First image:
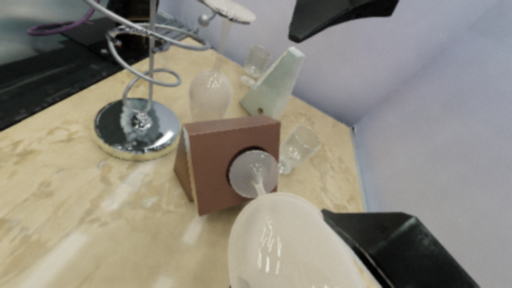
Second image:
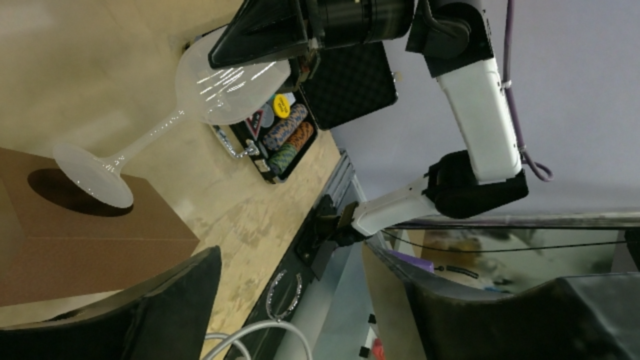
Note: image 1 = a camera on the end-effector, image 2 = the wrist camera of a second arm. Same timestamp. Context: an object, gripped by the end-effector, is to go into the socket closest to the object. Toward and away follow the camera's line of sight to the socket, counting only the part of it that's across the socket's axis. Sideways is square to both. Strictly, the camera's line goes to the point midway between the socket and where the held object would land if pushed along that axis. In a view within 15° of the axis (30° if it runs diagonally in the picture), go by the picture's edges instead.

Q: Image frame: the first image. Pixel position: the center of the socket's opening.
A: (250, 169)
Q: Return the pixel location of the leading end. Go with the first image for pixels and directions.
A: (254, 174)
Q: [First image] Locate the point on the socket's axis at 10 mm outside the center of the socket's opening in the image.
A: (253, 172)
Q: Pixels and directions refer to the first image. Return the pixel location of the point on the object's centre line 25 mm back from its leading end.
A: (257, 181)
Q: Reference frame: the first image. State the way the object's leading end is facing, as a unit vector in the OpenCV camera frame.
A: [-0.15, -0.23, 0.96]
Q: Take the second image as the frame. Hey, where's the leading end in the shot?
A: (95, 177)
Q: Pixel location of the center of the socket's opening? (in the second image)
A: (86, 192)
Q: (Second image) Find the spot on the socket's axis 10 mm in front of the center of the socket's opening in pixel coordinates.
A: (92, 182)
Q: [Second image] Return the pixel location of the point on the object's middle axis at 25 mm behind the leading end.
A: (119, 159)
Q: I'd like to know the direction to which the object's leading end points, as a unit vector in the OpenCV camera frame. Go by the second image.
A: [-0.75, 0.65, -0.16]
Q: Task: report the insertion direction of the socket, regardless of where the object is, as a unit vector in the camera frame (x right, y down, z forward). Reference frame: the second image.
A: [-0.55, 0.83, 0.06]
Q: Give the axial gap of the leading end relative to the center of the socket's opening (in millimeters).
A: 15.2
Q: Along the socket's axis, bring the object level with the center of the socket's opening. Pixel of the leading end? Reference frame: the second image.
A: (86, 192)
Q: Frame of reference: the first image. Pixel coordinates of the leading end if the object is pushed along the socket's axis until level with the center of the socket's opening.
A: (250, 169)
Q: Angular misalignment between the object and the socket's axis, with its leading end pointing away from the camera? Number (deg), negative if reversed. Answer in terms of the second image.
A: -1.2
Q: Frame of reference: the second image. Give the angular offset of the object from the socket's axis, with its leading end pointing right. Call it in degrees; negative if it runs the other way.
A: -20.1
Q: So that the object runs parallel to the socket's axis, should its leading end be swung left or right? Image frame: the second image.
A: right
